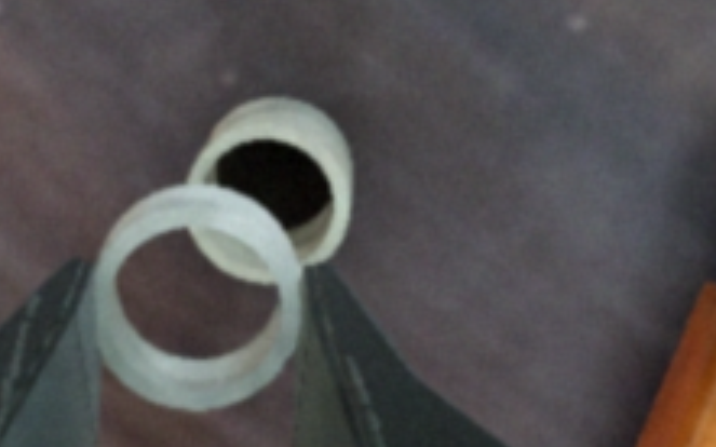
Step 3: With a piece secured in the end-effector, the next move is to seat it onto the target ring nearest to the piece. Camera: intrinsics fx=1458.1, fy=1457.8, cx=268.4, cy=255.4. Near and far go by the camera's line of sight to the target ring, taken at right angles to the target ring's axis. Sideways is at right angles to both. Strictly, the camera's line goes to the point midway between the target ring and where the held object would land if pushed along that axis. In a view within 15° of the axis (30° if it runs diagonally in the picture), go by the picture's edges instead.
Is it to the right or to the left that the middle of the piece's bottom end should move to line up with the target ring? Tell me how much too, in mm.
right, 4 mm
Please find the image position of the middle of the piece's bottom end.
(198,282)
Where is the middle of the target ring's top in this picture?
(266,204)
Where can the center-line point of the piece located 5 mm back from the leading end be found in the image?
(196,297)
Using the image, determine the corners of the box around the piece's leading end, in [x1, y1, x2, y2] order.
[97, 184, 298, 376]
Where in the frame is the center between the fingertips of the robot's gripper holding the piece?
(195,247)
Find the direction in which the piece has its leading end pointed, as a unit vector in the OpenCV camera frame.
[-0.01, -0.28, 0.96]
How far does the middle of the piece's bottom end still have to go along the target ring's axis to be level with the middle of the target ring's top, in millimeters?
35 mm
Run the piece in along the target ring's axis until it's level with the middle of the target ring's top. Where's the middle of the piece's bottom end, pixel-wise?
(232,199)
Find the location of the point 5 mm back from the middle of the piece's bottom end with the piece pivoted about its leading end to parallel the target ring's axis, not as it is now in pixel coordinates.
(191,297)
